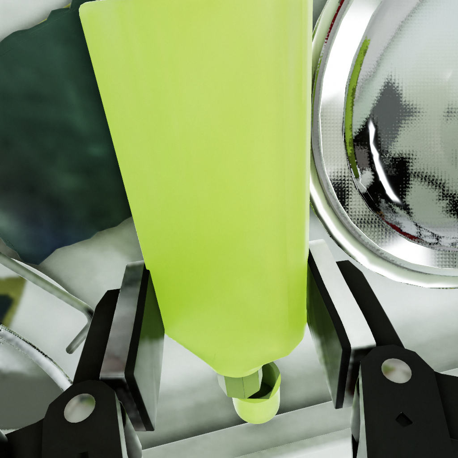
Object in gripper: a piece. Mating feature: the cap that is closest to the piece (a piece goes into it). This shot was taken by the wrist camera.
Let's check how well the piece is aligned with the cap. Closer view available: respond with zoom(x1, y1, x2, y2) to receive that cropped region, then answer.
zoom(120, 198, 380, 458)
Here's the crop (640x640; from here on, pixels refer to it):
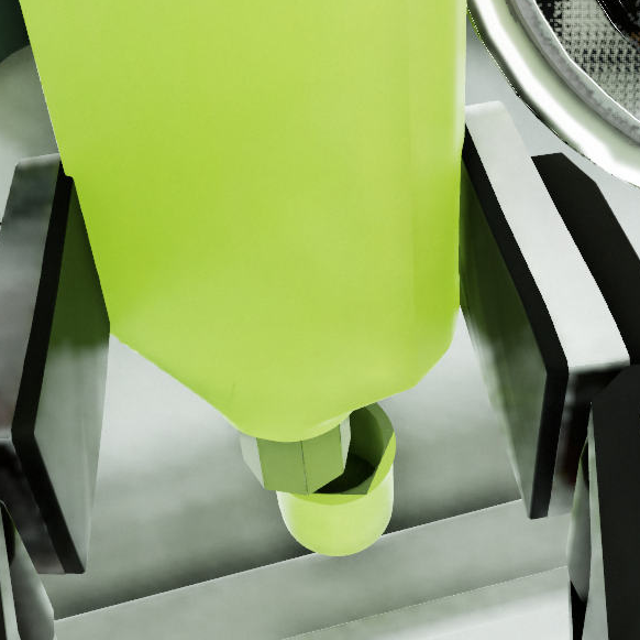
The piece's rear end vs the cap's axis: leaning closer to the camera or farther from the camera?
farther
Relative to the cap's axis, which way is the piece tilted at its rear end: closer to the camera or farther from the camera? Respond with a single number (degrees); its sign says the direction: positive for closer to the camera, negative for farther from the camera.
-5
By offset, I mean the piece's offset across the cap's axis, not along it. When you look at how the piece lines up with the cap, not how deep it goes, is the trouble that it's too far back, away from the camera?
No
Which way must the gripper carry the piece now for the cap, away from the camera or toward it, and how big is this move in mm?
Away from the camera, 8.5 mm.
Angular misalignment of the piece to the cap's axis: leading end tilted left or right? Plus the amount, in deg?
left, 1 degree
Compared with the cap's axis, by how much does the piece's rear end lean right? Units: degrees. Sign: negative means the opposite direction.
1
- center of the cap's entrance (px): (329, 442)
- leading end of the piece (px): (297, 447)
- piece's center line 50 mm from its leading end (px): (260, 148)
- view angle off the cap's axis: 32 degrees
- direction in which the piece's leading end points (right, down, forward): [0.10, 0.84, 0.53]
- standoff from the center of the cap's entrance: 13.4 mm
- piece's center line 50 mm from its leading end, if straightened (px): (255, 173)
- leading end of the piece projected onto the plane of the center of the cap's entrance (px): (305, 500)
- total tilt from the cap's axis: 5 degrees
